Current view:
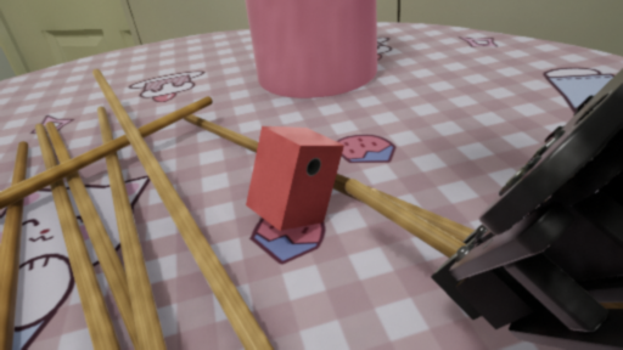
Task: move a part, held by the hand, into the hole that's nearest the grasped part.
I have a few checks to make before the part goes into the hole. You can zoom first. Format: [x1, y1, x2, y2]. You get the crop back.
[250, 100, 400, 250]
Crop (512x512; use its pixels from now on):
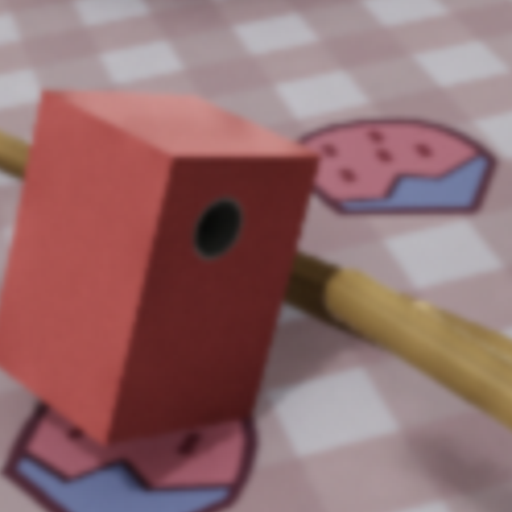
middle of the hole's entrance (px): (218, 228)
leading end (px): (336, 287)
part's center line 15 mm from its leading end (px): (453, 359)
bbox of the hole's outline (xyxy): [195, 200, 240, 256]
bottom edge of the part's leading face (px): (323, 309)
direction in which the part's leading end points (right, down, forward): [-0.67, -0.44, 0.60]
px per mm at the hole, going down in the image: 9.3
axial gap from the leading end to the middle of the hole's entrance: 17 mm
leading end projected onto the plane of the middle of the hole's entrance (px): (221, 224)
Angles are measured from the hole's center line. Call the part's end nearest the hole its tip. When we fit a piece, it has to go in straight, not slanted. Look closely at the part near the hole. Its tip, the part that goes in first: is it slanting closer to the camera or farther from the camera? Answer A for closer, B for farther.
A
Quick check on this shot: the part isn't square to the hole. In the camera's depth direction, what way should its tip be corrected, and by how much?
Away from the camera, 4°
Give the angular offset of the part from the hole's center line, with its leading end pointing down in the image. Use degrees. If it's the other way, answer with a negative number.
-3
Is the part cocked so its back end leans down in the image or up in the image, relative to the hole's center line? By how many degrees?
3 deg down
